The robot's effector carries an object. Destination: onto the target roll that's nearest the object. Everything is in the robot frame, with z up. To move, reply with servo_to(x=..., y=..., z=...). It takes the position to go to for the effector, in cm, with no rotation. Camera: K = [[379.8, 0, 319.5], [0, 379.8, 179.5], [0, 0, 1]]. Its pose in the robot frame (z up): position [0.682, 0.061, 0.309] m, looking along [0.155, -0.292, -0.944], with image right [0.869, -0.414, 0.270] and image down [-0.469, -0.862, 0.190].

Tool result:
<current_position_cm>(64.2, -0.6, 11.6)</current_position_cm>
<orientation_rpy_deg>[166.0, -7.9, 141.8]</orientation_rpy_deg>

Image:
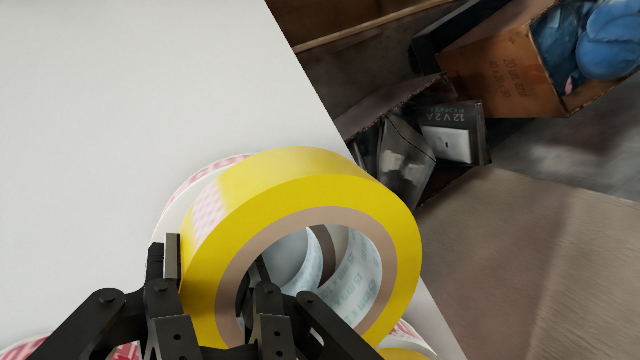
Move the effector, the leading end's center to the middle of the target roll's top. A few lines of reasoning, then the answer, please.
Now at (64.2, -0.6, 11.6)
Move by (-2.0, -1.1, -1.6)
x: 64.2 - 2.0 = 62.2
y: -0.6 - 1.1 = -1.7
z: 11.6 - 1.6 = 10.0
Answer: servo_to(x=62.2, y=-1.7, z=10.0)
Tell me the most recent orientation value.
[166.0, -7.9, 141.8]
